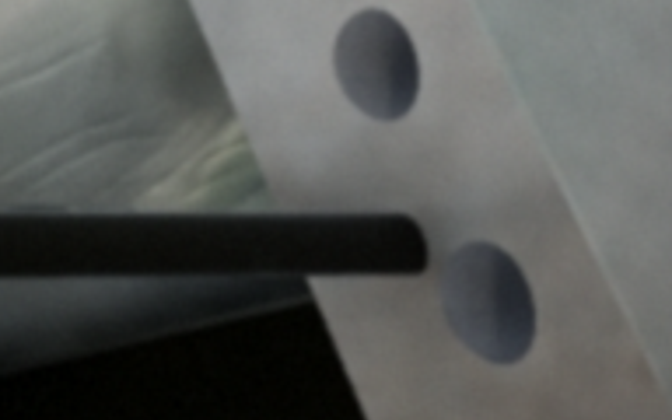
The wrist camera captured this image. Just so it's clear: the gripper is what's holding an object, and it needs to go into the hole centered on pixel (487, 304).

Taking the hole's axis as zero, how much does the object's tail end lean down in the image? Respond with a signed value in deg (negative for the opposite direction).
0
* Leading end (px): x=406, y=244
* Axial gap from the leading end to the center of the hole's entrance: 0.000 m

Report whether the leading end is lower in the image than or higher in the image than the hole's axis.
Higher

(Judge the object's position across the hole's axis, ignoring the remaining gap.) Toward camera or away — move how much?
7 mm toward the camera.

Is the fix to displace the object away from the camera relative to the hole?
No
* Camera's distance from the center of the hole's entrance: 16.8 cm

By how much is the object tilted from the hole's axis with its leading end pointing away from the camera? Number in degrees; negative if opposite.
1
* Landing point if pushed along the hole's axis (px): x=409, y=244
